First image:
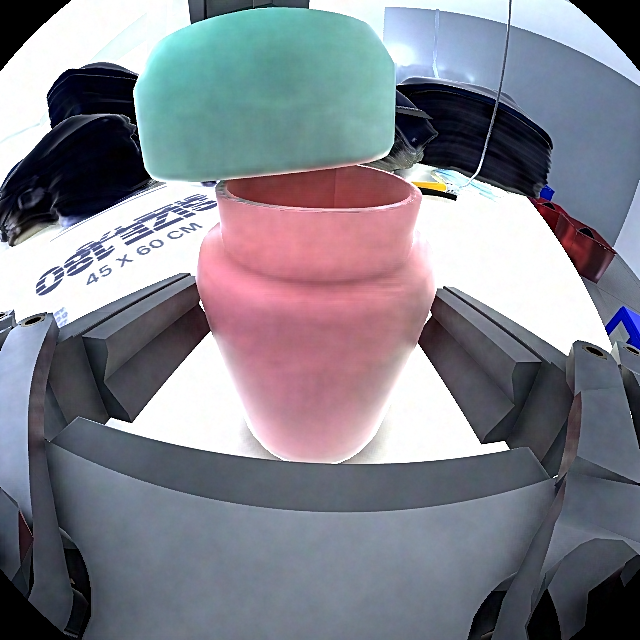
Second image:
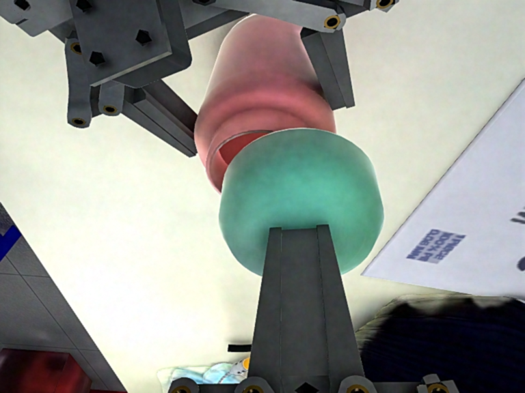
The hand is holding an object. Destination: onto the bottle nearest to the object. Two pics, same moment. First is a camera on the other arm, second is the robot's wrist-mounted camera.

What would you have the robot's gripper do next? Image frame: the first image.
Tilt the object's back end 3 degrees right and 3 degrees away from the camera, pivoting on its leading end. Move the object 14.9 mm right and 11.1 mm toward the camera. Then push it straight on.
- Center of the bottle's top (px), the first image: (318, 177)
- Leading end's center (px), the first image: (267, 146)
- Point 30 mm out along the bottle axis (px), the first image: (322, 72)
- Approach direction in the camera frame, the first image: [-0.03, 0.73, 0.68]
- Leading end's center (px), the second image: (298, 188)
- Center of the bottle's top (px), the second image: (261, 173)
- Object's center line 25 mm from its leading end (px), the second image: (299, 225)
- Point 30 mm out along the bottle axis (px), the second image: (257, 217)
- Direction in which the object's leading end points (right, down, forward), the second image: [0.05, -0.67, 0.74]
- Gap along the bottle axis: 8.0 mm
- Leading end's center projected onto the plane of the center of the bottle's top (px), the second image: (298, 177)
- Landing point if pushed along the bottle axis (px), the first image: (267, 170)

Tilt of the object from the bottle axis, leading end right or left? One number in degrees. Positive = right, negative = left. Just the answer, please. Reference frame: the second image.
-1
